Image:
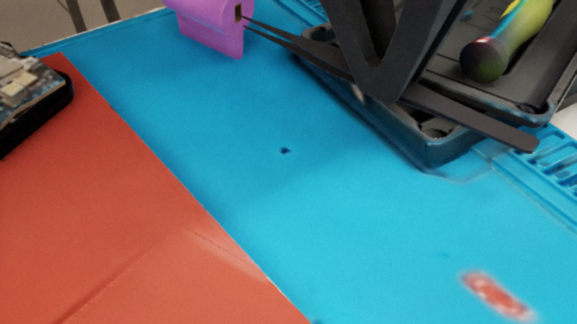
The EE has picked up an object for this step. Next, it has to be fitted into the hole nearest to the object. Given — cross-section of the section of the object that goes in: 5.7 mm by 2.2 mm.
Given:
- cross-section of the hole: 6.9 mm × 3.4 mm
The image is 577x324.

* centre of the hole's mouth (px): (238, 12)
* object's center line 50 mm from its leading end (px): (344, 63)
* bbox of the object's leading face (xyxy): [241, 15, 244, 27]
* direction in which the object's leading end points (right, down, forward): [-0.77, -0.41, 0.49]
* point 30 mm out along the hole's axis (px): (297, 38)
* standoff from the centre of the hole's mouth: 2.5 mm
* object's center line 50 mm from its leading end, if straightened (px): (344, 66)
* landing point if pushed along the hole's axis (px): (238, 19)

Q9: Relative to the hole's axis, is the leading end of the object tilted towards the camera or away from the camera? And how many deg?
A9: away, 1°

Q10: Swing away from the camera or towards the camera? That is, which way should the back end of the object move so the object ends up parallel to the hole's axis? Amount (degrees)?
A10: away, 1°

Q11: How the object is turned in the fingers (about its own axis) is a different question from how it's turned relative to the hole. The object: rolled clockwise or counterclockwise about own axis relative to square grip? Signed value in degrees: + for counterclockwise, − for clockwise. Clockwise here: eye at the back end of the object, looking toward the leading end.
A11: +7

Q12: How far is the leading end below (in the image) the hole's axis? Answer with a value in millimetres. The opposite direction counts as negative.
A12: +2.3

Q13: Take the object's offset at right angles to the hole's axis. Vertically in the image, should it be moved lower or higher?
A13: Higher

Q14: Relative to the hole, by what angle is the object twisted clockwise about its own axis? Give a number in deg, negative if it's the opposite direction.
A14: -7

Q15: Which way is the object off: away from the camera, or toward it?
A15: away

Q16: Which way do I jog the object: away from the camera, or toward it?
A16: toward

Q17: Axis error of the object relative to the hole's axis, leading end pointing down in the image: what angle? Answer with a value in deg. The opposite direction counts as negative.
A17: +1

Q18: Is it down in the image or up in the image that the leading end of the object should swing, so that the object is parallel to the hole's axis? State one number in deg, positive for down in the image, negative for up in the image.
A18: -1
